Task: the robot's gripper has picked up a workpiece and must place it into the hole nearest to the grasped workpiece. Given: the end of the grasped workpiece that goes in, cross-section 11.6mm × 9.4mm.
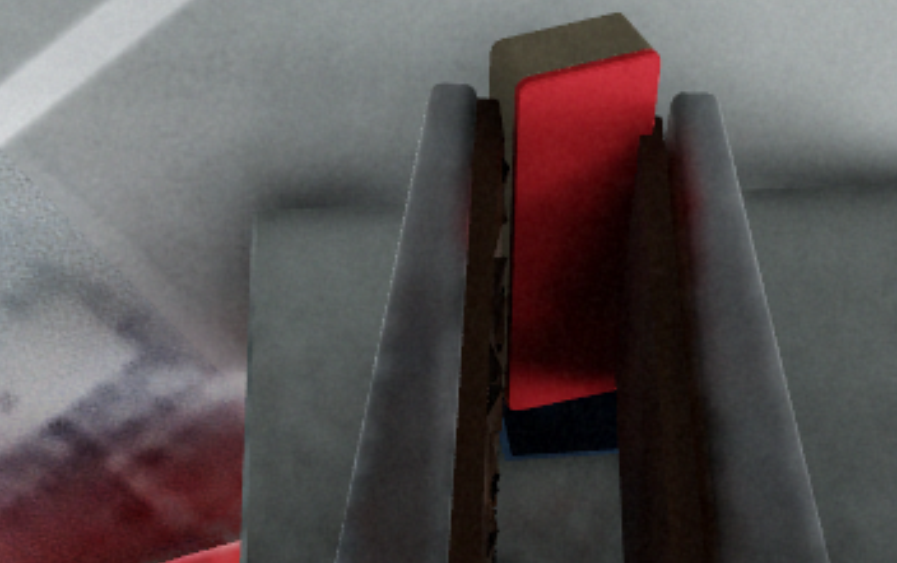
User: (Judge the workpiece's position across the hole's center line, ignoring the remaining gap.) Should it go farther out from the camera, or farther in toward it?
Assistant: Farther out from the camera, 5.2 mm.

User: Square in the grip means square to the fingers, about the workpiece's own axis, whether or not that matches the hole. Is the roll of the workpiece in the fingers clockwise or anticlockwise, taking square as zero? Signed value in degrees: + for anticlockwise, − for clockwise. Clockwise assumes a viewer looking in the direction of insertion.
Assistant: +16

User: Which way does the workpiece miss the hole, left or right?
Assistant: left

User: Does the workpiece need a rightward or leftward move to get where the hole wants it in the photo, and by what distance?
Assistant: Rightward, 2.1 mm

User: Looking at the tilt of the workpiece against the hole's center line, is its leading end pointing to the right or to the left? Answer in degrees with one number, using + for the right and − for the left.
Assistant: 0

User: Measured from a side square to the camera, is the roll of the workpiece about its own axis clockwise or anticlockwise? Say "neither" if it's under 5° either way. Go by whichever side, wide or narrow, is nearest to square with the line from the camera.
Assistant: Anticlockwise

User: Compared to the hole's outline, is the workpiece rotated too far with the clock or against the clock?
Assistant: against

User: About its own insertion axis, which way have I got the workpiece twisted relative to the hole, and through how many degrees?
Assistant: Counterclockwise, through 7 degrees.
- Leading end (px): (551, 376)
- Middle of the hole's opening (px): (570, 415)
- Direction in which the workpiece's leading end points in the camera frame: [-0.01, 0.83, 0.56]
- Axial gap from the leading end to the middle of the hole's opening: 8.7 mm
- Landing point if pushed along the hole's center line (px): (546, 446)
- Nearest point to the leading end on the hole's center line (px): (575, 346)
